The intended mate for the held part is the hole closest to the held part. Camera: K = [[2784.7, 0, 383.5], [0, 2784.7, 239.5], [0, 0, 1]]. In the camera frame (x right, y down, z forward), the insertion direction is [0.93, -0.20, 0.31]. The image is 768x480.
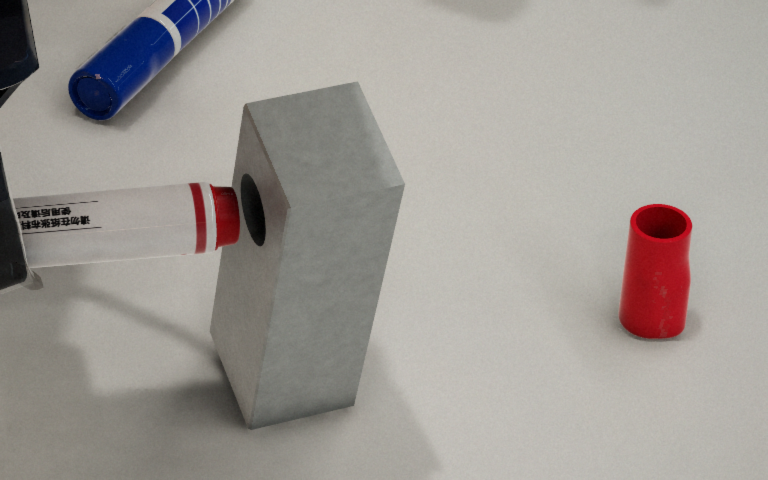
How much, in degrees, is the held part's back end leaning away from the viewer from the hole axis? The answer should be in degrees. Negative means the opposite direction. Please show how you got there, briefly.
Leading end at (235, 214)
30 mm back along its center line: (97, 225)
If it were straight, that would be at (102, 241)
The difference has a component of 3.1 px away from the viewer
At about 1.03 px/mm, that's 3.1 / 1.03 = 3.0 mm
Its back end leans asin(3.0 / 30) = 6° that way, so its leading end points toward the viewer
So: 6
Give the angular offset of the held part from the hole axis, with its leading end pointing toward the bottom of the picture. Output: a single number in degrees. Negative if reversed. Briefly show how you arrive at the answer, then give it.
Leading end at (235, 214)
30 mm back along its center line: (97, 225)
If it were straight, that would be at (102, 241)
The difference has a component of 16.9 px toward the top of the picture
At about 4.67 px/mm, that's 16.9 / 4.67 = 3.6 mm
Its back end leans asin(3.6 / 30) = 7° that way, so its leading end points toward the bottom of the picture
So: 7
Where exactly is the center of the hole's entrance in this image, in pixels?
(253, 209)
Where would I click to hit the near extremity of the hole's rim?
(263, 207)
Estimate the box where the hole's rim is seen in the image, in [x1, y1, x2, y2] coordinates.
[240, 173, 265, 246]
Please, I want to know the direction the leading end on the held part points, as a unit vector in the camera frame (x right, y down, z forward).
[0.97, -0.08, 0.22]
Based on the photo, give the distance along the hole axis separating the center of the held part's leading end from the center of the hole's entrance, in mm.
4.1
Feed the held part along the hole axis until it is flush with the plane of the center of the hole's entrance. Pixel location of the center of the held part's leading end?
(253, 210)
